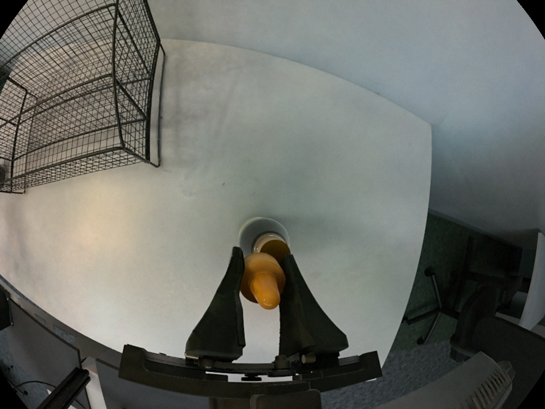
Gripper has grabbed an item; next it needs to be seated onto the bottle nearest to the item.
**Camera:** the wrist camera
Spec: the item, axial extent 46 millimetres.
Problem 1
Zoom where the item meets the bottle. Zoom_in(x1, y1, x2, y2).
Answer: zoom_in(200, 220, 320, 340)
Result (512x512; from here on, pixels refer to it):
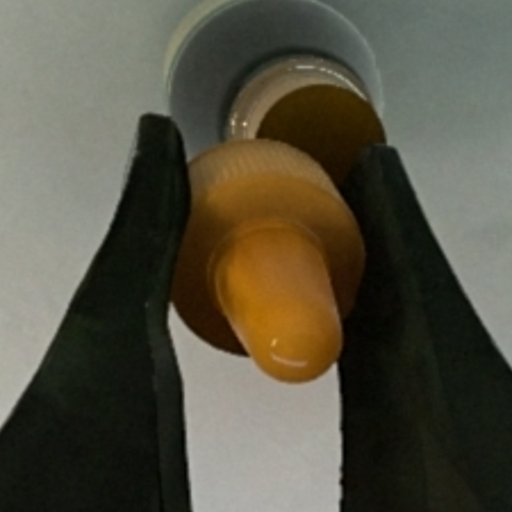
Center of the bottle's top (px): (320, 151)
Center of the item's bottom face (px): (249, 227)
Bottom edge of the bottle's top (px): (320, 216)
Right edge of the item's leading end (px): (341, 222)
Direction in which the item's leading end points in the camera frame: [-0.20, -0.04, 0.98]
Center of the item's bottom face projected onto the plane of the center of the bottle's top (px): (239, 199)
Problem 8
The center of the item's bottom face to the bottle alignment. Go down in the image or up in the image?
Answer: Up
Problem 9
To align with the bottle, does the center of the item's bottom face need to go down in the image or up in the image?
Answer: Up
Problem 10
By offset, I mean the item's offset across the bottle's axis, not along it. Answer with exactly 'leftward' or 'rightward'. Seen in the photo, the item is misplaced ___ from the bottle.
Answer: leftward
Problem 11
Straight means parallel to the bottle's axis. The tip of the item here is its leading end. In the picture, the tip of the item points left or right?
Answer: left
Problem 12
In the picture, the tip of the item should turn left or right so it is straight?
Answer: right
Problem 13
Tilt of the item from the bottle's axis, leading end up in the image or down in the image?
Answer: Up
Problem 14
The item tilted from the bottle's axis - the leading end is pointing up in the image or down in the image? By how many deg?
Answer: Up, 5°
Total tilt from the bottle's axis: 5°
